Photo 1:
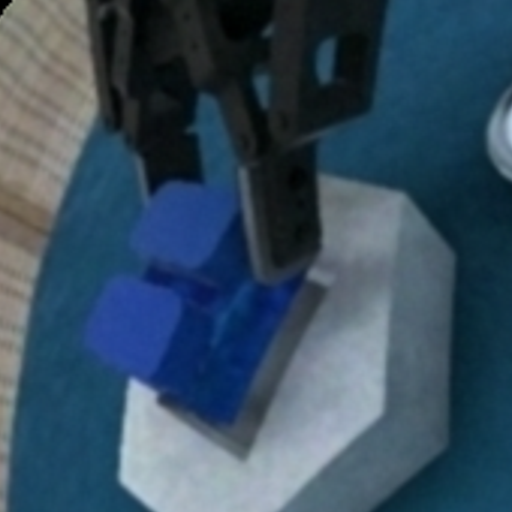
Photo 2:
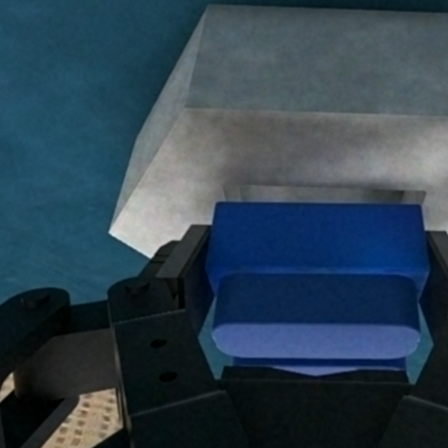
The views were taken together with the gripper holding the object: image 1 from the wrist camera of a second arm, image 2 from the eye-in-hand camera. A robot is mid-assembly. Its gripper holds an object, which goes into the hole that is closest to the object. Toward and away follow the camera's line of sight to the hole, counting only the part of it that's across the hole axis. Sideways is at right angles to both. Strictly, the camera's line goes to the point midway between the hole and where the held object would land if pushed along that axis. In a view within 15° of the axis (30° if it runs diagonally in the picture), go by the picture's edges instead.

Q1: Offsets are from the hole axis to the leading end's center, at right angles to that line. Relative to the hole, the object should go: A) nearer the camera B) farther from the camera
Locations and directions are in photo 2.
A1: B
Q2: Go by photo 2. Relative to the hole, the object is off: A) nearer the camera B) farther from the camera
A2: A
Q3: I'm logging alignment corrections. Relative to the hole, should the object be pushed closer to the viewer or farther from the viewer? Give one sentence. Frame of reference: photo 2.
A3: It should be pushed farther from the viewer.
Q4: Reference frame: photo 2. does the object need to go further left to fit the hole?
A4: no
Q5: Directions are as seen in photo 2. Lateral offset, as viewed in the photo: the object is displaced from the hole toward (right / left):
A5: Left
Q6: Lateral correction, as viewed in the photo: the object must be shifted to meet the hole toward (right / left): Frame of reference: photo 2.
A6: Right
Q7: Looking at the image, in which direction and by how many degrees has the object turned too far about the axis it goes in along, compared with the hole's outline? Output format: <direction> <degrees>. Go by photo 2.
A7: counterclockwise 2
